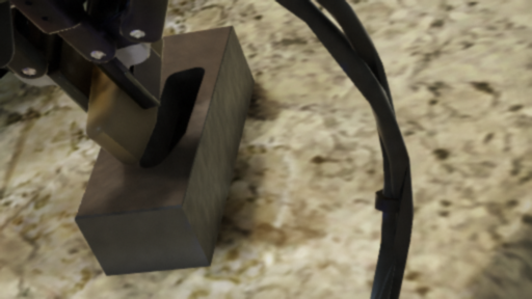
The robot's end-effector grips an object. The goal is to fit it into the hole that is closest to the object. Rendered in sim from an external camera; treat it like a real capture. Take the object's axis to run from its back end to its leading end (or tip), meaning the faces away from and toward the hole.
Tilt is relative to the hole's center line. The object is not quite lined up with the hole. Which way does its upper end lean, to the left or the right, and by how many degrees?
To the left, 14°
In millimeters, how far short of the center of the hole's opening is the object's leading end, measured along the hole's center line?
11 mm
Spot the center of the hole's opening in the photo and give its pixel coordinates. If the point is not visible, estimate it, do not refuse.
(173, 115)
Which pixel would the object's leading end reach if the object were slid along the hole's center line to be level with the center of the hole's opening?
(156, 123)
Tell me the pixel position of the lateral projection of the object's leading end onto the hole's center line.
(163, 93)
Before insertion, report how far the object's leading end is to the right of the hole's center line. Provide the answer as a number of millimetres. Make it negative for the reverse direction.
-7
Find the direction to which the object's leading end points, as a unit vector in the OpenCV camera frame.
[0.41, 0.44, 0.80]
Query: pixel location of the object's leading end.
(145, 101)
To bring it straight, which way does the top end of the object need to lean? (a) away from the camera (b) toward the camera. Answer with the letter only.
a
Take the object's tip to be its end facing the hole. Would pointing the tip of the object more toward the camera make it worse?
No
